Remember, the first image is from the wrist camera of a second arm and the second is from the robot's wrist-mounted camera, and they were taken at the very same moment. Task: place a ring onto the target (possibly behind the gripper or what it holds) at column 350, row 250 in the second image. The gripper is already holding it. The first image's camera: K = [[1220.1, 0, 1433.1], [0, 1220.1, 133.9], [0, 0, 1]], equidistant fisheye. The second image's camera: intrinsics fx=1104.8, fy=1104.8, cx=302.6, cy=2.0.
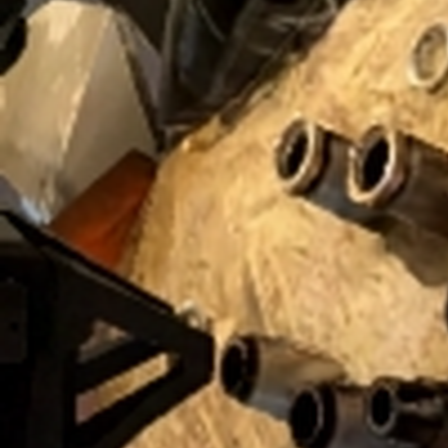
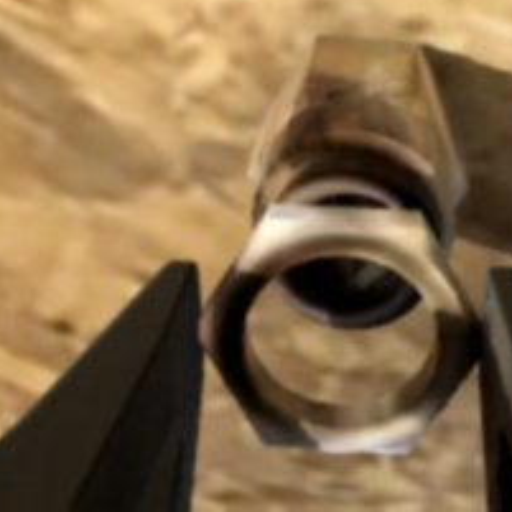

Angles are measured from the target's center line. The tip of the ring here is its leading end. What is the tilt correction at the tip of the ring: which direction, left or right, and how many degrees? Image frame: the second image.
Right, 2°

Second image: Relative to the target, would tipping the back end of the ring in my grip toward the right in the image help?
No

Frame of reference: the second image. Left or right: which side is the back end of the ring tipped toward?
Right

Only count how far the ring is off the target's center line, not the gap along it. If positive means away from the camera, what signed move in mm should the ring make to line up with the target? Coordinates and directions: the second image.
+1.9 mm
